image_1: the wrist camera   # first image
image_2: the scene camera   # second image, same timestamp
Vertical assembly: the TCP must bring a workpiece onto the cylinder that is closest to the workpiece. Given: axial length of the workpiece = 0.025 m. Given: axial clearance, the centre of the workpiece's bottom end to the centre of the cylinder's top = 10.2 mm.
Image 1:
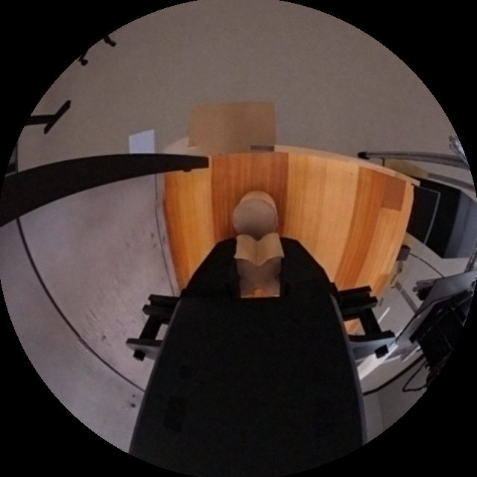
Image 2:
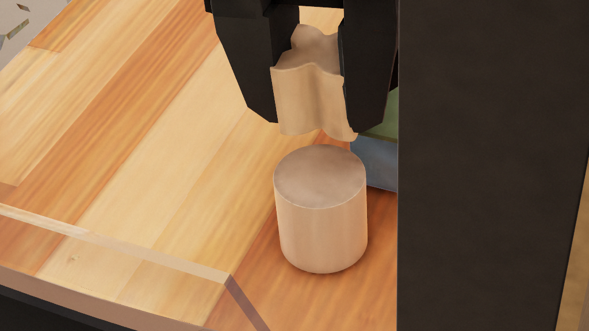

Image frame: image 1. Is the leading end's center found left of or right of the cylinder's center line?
right
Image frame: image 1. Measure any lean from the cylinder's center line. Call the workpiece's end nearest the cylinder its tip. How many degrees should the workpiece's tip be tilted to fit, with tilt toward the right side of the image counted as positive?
3.6°
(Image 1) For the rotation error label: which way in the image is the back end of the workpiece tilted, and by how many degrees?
Right, 3.6°
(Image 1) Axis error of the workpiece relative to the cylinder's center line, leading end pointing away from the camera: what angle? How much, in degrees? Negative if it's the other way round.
-1.1
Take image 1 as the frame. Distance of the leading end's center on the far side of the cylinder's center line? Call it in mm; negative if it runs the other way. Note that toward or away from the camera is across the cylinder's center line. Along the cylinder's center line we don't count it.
+15.9
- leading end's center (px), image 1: [258, 251]
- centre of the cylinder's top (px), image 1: [255, 220]
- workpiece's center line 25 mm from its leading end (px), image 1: [258, 278]
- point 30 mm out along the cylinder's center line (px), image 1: [250, 241]
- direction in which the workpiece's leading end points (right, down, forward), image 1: [0.09, -0.44, 0.89]
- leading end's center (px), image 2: [327, 115]
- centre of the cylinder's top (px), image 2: [319, 174]
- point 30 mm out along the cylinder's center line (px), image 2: [314, 99]
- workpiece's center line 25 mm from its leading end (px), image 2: [319, 48]
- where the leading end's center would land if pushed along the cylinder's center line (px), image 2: [328, 139]
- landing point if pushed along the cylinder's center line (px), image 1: [259, 244]
